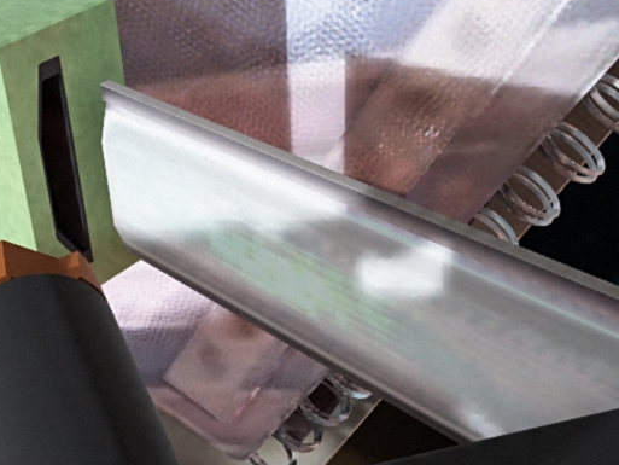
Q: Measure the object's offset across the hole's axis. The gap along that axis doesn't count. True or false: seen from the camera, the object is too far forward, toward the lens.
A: True
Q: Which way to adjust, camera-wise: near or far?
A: Far.
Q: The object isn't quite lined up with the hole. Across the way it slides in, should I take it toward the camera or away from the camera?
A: away
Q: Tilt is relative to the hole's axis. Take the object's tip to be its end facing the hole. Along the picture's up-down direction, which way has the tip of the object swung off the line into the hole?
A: Upward
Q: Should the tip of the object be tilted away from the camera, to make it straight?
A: No
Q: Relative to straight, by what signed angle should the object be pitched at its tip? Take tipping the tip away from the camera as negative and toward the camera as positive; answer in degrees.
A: +5°
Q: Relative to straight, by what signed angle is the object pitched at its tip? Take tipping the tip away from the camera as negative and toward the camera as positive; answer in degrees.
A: -5°
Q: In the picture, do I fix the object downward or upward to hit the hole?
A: Fix it downward in the picture.
